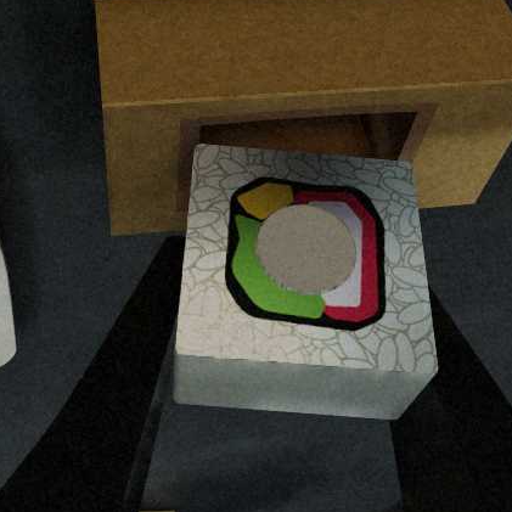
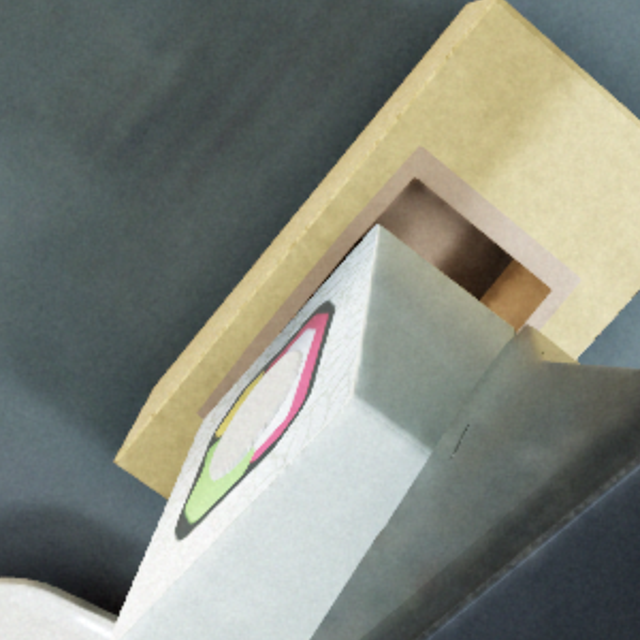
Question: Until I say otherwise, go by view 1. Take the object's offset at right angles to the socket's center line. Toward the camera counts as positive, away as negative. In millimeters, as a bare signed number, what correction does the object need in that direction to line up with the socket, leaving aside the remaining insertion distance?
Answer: -4.3
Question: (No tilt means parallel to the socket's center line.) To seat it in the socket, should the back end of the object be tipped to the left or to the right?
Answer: right
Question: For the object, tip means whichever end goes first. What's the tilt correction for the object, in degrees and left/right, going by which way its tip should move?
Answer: 12° left
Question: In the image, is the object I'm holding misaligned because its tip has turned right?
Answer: Yes
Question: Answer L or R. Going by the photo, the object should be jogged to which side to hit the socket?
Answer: R
